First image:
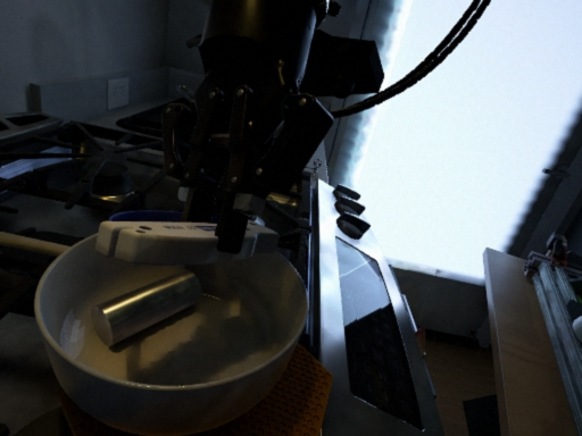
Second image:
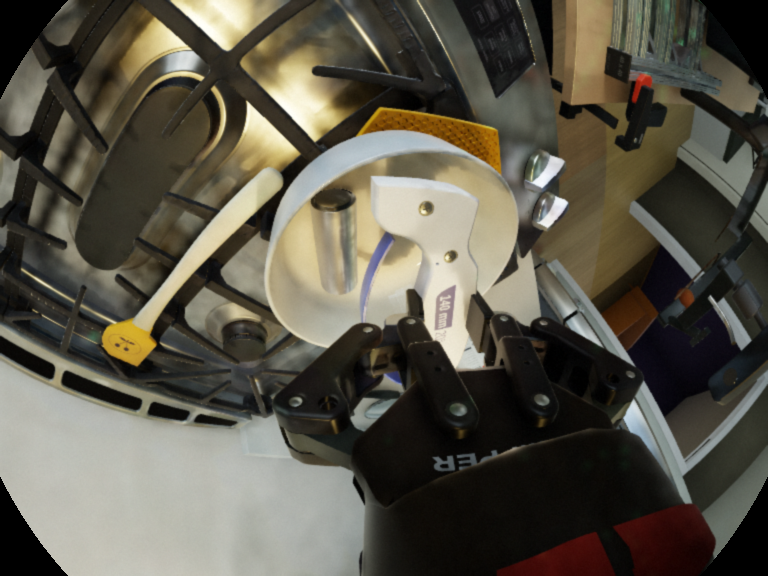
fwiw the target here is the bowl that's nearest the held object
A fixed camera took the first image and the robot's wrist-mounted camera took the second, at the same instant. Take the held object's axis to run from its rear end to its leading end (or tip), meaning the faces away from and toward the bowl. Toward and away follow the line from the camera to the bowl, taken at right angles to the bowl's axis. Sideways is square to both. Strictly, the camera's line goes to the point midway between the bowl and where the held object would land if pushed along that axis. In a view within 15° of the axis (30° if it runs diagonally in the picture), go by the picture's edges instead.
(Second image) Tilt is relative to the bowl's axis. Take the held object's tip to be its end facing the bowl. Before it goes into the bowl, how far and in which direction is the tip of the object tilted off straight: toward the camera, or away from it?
18° away from the camera
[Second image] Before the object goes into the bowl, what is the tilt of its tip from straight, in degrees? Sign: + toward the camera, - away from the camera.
-18°
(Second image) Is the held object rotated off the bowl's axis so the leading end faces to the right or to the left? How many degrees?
1° right
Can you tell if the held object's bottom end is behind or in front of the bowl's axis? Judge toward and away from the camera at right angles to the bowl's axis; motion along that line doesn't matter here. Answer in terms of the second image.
in front
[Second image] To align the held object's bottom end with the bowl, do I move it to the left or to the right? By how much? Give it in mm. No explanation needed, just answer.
1 mm right
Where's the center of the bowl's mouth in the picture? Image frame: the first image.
[186, 280]
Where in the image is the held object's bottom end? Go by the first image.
[194, 247]
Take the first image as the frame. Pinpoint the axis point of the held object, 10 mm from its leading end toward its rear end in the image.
[197, 233]
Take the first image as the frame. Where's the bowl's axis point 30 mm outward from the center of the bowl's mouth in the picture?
[190, 244]
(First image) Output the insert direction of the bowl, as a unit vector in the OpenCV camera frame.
[-0.20, 0.88, 0.42]
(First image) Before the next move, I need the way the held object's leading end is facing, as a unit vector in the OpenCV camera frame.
[-0.26, 0.96, 0.13]
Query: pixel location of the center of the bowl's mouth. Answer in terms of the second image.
[405, 276]
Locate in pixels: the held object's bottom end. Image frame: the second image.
[413, 296]
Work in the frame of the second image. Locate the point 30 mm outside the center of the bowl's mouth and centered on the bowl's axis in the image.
[422, 311]
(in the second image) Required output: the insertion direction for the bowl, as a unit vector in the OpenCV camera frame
[-0.30, -0.73, 0.62]
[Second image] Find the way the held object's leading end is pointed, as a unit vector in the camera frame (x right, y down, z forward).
[-0.17, -0.54, 0.83]
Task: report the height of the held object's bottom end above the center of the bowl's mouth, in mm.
23
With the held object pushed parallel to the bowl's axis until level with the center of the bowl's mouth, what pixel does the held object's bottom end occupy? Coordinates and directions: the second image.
[400, 269]
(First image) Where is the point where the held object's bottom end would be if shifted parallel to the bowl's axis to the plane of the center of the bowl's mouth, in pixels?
[191, 274]
